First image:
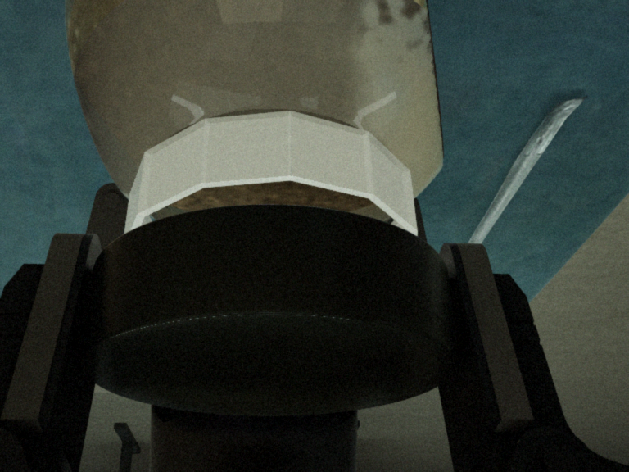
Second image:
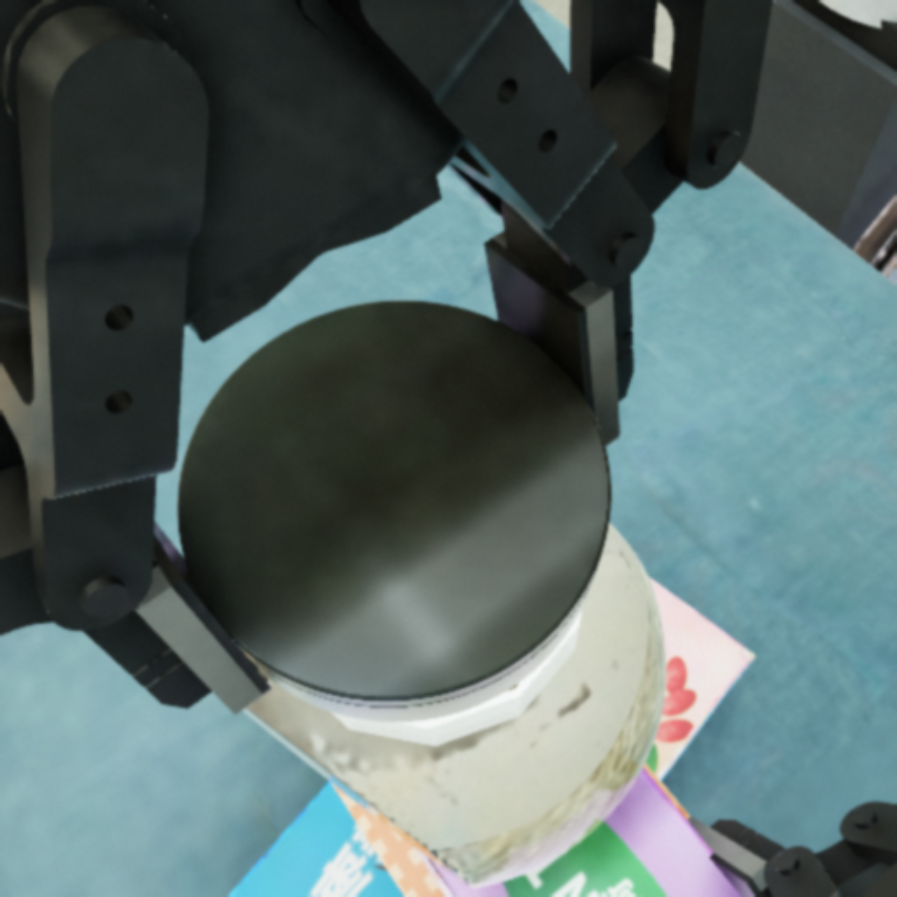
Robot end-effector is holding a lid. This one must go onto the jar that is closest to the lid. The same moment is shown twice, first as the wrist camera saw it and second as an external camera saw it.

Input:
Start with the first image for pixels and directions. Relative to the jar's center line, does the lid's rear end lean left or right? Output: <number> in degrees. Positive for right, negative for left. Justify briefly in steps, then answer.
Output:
Leading end at [273, 288]
10 mm back along its center line: [272, 339]
If it were straight, that would be at [273, 338]
The difference has a component of 0.8 px left
At about 5.53 px/mm, that's 0.8 / 5.53 = 0.1 mm
Its rear end leans asin(0.1 / 10) = 1° that way, so its leading end points right
=> -1
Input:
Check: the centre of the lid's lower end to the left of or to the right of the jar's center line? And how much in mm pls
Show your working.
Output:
Leading end at [273, 288], jar at [273, 262]
Gap along the axis ≈ 7.6 mm
Pushed straight on, it lands at [272, 253]
Its miss has a component of 0.1 px left
Scale that way ≈ 5.1 px/mm
Offset = 0.1 / 5.1 = 0.0 mm
=> 0.0 mm
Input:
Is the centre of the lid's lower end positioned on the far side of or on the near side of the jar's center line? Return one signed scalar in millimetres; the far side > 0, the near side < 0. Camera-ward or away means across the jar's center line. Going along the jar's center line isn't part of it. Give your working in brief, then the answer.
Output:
The first image: leading end at [273, 288], jar at [273, 262]
The second image: leading end at [401, 520], jar at [419, 553]
Let g be the gap along the axis, d the offset away from the first image's camera, and s the offset to the right in the first image
s ≈ 0.0 mm
In the first image it looks 5.0 mm out along the axis: 0.88 g + 0.47 d = 5.0
In the second image it looks 6.0 mm out along the axis: 0.39 g - 0.82 d + 0.41 s = 6.0
Solving: g = 7.6 mm, d = -3.7 mm
=> -3.7
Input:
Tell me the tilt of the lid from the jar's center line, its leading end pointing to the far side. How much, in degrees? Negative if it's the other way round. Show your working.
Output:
If it were straight, the lid would be seen about 64° from end-on
It's seen about 68° from end-on
Its rear end leans 68 - 64 = 4° to the far side, so its leading end points to the near side
=> -4
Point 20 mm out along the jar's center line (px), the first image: [273, 357]
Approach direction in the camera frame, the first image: [-0.03, -0.86, 0.51]
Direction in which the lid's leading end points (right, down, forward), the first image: [-0.02, -0.89, 0.45]
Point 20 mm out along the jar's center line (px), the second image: [408, 503]
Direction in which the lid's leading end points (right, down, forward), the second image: [0.03, 0.43, 0.90]
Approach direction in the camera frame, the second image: [0.06, 0.48, 0.87]
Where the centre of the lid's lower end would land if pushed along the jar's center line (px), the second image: [406, 539]
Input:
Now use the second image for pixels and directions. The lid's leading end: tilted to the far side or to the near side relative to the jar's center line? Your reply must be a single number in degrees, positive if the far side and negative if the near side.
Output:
4
